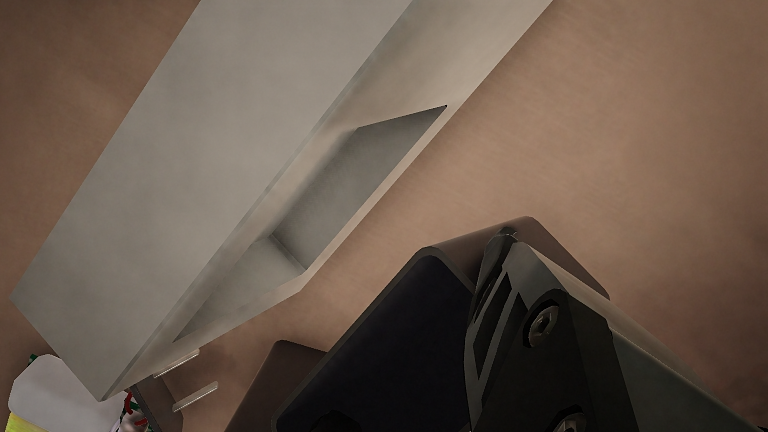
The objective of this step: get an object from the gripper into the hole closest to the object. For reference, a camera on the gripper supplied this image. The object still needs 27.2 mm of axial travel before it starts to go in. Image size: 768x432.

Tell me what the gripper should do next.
Tilt the object's tail end 2 deg right and 7 deg away from the camera, pivoting on its leading end. Then slide it straight in.
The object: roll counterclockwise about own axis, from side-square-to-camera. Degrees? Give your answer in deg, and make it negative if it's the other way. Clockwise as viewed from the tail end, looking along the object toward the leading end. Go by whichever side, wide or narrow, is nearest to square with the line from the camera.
29
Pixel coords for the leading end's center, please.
(402, 310)
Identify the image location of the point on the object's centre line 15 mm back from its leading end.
(449, 363)
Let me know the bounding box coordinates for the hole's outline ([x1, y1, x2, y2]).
[171, 103, 449, 343]
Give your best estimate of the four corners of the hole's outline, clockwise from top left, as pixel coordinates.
(341, 131), (449, 103), (303, 273), (171, 343)
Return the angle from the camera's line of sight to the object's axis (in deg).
79 deg
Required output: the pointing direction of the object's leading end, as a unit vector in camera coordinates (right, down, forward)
[-0.65, -0.71, 0.27]
